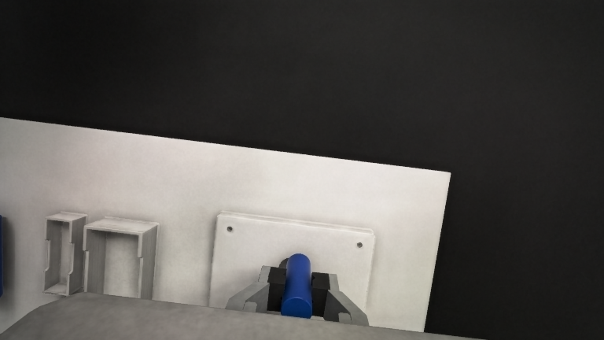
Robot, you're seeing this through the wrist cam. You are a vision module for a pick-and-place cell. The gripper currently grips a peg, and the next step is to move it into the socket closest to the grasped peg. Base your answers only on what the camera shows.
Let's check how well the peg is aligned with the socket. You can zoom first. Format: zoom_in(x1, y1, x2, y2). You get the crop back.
zoom_in(250, 210, 360, 320)
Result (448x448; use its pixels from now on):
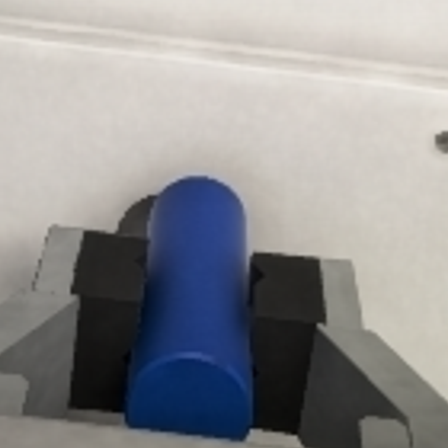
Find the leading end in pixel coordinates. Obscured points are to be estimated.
(197, 220)
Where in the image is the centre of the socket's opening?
(165, 243)
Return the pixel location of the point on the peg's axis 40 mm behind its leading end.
(190, 369)
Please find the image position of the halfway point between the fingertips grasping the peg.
(195, 277)
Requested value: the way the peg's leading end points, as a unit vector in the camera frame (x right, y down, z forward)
[0.01, -0.16, 0.99]
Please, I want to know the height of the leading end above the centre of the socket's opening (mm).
6 mm
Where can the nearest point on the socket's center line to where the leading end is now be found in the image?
(163, 258)
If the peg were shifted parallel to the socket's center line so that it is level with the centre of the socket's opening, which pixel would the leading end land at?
(198, 206)
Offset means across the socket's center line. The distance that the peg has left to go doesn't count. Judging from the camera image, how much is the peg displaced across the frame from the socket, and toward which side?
5 mm toward the right
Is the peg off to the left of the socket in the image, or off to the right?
It's off to the right.
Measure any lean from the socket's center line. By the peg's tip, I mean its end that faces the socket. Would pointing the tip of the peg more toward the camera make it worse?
Yes
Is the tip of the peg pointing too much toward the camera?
Yes
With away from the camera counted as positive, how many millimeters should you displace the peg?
7 mm
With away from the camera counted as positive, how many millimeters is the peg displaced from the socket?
-7 mm
